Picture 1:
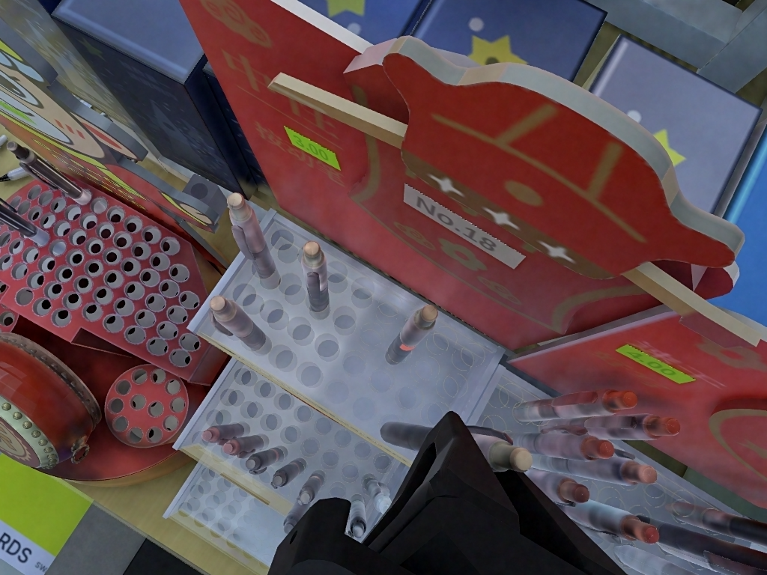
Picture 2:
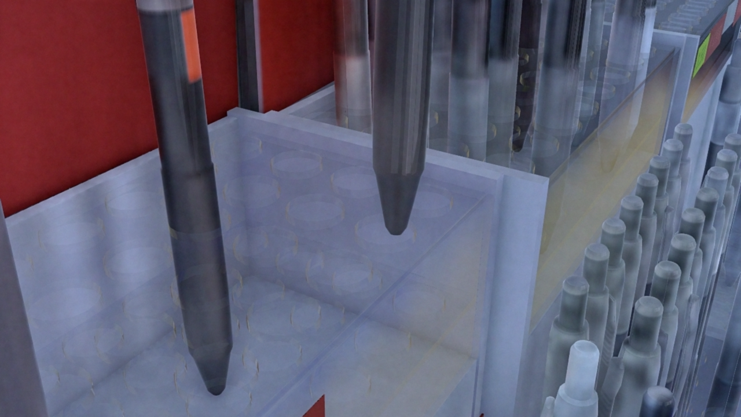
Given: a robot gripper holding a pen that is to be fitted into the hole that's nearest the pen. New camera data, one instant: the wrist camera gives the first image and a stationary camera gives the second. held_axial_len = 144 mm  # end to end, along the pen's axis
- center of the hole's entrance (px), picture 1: (393, 426)
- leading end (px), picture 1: (383, 430)
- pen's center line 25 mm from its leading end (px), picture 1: (397, 433)
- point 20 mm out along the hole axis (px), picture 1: (396, 428)
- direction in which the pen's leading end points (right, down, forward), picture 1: [-0.26, 0.19, 0.95]
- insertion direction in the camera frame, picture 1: [-0.04, 0.20, 0.98]
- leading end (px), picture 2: (395, 233)
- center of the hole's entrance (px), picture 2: (385, 229)
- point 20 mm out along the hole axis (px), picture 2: (389, 139)
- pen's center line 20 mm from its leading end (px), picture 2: (399, 133)
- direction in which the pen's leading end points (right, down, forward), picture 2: [-0.03, 0.96, 0.28]
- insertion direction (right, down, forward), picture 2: [-0.03, 0.88, 0.48]
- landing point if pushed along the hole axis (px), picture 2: (395, 242)
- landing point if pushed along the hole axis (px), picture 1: (383, 430)
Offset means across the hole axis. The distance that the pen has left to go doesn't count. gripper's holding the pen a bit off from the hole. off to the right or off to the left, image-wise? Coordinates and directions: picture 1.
to the left
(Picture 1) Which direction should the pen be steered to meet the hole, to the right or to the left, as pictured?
It should be steered to the right.
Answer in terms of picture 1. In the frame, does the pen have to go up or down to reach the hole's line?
It has to go up in the frame.
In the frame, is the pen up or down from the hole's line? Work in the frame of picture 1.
It's down from the line in the frame.
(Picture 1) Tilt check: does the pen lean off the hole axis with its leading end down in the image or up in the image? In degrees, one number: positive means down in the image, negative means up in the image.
0
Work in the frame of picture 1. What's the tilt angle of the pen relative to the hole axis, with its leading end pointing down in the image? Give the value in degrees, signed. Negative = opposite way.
0
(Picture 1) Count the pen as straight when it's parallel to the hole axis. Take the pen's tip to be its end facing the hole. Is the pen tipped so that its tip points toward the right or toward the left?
Its tip points toward the left.
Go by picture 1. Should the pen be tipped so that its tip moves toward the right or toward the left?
Its tip should move toward the right.
